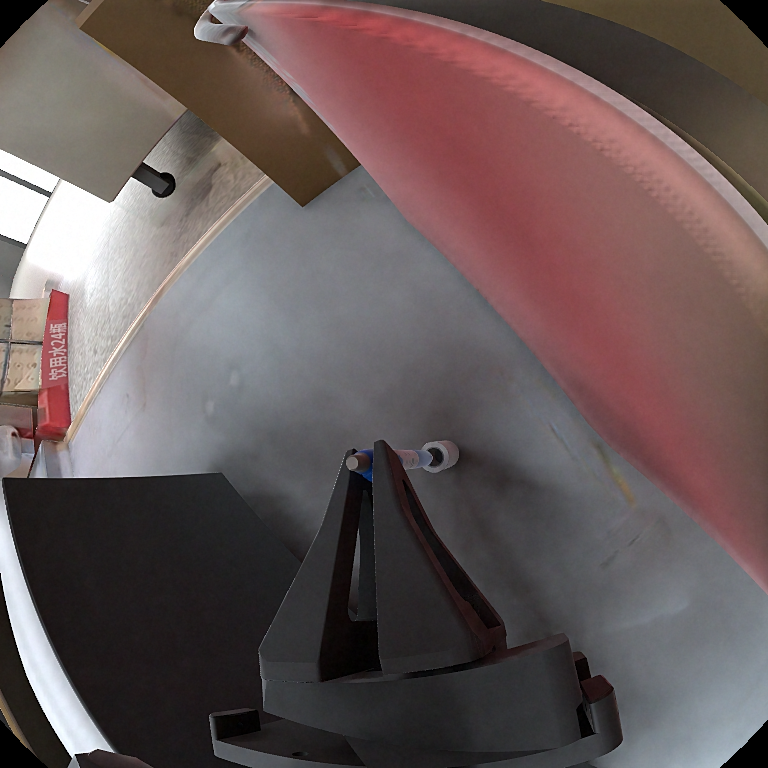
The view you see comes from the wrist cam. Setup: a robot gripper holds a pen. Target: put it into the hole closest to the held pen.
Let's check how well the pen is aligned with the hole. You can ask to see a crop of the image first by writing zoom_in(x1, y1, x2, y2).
zoom_in(380, 400, 480, 500)
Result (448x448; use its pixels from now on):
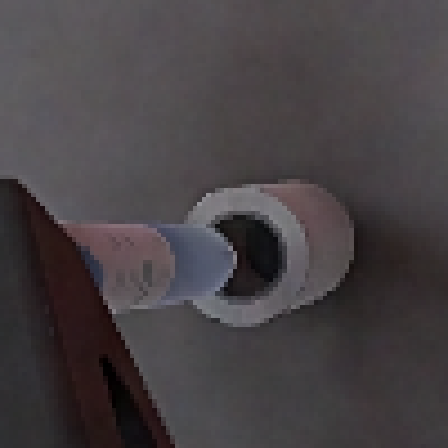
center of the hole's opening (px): (240, 256)
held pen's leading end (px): (223, 259)
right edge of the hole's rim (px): (282, 256)
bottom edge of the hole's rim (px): (240, 298)
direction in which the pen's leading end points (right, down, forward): [0.30, 0.19, 0.94]
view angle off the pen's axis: 10 degrees
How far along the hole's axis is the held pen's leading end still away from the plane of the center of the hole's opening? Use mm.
Unclear from nearly end-on: roughly 0 to 21 mm. A look from the side would settle it.
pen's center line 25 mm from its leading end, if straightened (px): (176, 270)
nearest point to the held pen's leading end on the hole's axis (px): (235, 257)
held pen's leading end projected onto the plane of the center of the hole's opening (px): (228, 257)
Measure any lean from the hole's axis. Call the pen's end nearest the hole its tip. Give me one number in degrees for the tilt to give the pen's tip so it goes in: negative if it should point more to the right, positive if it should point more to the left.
-5°
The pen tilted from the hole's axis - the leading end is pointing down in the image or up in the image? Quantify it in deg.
3 degrees down
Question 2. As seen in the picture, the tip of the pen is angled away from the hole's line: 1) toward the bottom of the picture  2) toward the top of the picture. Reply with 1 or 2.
1
